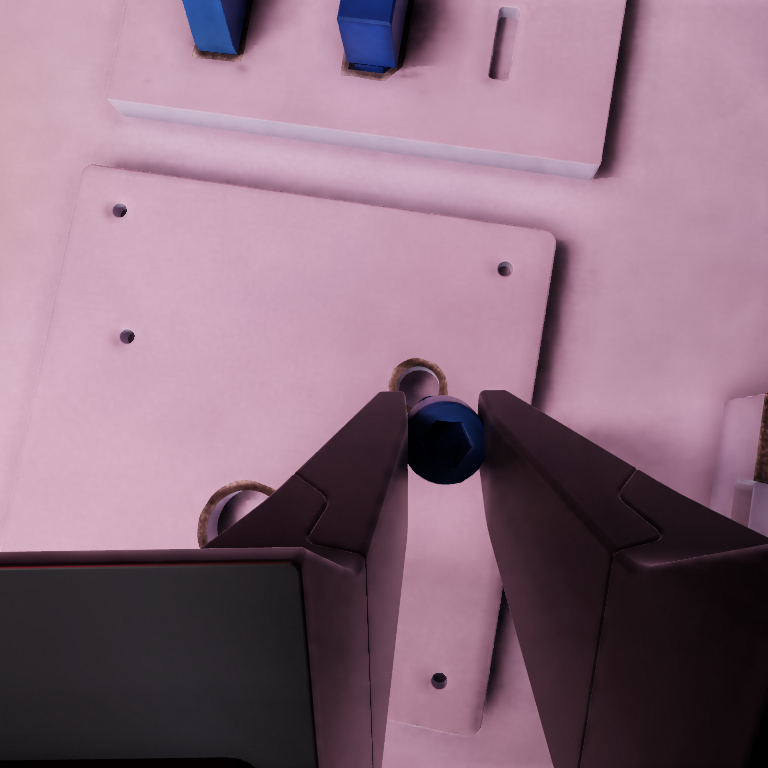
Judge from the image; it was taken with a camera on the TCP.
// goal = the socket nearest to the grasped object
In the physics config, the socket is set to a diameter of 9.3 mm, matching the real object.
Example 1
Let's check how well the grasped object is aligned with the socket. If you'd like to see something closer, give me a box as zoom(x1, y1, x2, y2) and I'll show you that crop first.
zoom(350, 320, 520, 490)
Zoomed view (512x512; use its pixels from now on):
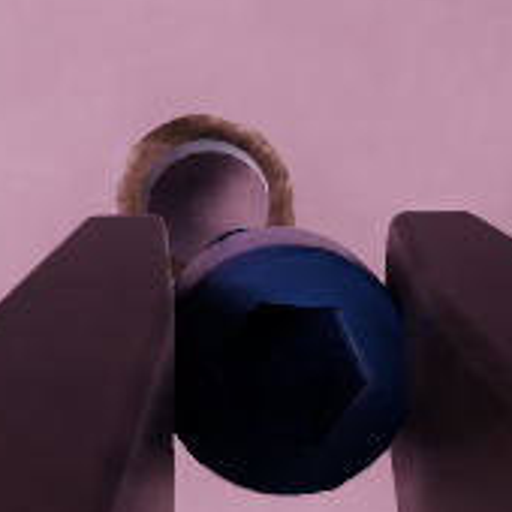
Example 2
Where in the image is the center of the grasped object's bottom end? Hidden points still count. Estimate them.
(251, 291)
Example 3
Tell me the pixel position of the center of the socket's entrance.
(205, 201)
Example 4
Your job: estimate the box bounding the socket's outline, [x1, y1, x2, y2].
[141, 138, 269, 265]
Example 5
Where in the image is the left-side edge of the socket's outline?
(141, 202)
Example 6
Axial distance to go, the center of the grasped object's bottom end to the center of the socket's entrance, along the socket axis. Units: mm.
Hard to tell from nearly end-on: about 12 to 28 mm. A look from the side would settle it.
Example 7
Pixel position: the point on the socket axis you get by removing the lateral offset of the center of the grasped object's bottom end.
(190, 168)
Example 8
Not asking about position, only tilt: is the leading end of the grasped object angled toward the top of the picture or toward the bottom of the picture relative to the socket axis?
up
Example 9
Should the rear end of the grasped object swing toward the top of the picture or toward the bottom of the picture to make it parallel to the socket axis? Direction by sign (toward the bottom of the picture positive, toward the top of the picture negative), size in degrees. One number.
-11
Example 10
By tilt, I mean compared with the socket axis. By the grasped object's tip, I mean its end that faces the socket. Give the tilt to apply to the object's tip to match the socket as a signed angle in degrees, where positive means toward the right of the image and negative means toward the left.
+5°
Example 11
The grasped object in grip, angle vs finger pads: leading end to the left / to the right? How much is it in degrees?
0°
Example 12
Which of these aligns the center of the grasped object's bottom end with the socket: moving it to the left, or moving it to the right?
left
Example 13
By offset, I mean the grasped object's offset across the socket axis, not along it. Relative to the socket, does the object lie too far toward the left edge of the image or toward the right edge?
It lies too far toward the right edge.
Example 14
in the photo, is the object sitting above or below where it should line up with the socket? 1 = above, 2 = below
2
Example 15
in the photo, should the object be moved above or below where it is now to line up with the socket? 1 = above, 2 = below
1
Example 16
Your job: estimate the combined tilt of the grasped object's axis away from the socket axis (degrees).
12
